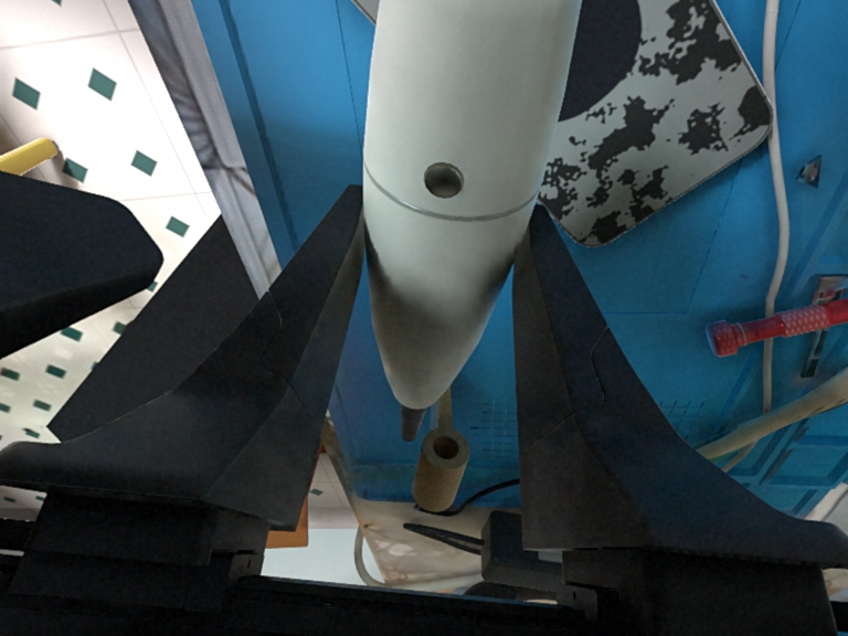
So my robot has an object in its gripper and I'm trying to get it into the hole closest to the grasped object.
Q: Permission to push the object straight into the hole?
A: No. Swing the object's back end 11° away from the viewer, pivoting on its leading end. Shift the object 16.6 mm to the right and 3.9 mm away from the viewer. Then slide it straight in.
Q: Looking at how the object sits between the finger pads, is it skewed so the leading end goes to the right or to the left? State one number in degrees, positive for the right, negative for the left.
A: -1
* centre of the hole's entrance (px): [445, 447]
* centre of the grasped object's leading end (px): [408, 434]
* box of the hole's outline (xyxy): [432, 436, 459, 459]
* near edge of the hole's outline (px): [443, 459]
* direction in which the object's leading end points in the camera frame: [-0.09, 0.60, 0.79]
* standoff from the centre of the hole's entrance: 8.2 mm
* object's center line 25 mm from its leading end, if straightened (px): [415, 396]
